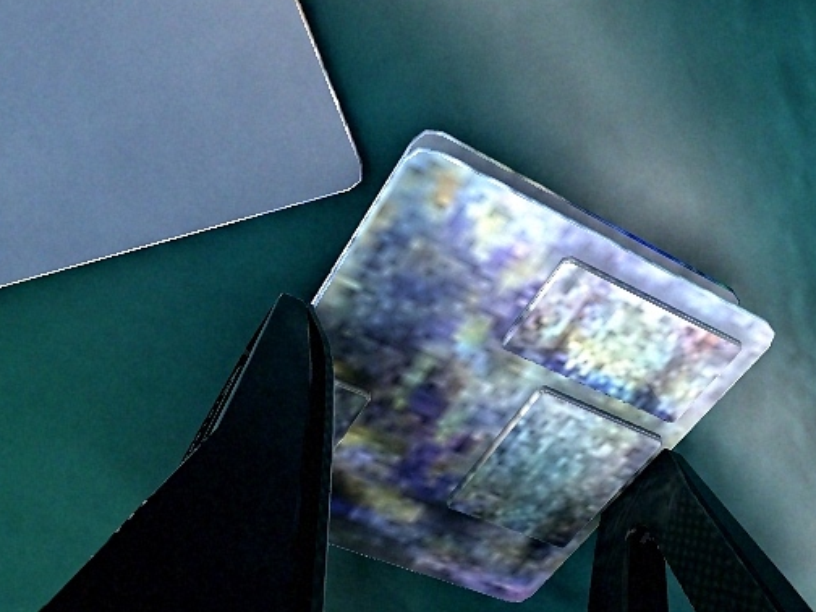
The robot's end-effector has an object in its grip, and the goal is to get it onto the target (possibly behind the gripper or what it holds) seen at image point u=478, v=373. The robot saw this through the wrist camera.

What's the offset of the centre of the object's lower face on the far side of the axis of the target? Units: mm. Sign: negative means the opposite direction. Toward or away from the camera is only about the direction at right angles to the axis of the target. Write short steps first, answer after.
Leading end at (478, 414), target at (478, 373)
Gap along the axis ≈ 13.6 mm
Pushed straight on, it lands at (473, 353)
Its miss has a component of 20.6 px nearer to the camera
Scale that way ≈ 4.91 px/mm
Offset = 20.6 / 4.91 = 4.2 mm
Answer: -4.2
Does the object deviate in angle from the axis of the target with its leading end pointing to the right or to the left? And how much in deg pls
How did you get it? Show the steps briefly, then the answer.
Leading end at (478, 414)
10 mm back along its center line: (485, 467)
If it were straight, that would be at (483, 467)
The difference has a component of 1.8 px to the right
At about 7.58 px/mm, that's 1.8 / 7.58 = 0.2 mm
Its tail end leans asin(0.2 / 10) = 1° that way, so its leading end points to the left
Answer: left, 1 degree
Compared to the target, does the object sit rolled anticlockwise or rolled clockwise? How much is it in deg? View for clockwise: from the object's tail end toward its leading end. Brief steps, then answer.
Across its leading end, its midline runs from (291, 338) to (637, 478)
Matched to the target, that would run from (290, 338) to (638, 477)
So it's rolled about 0°
Answer: 0 degrees
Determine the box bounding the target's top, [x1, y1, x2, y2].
[224, 120, 751, 552]
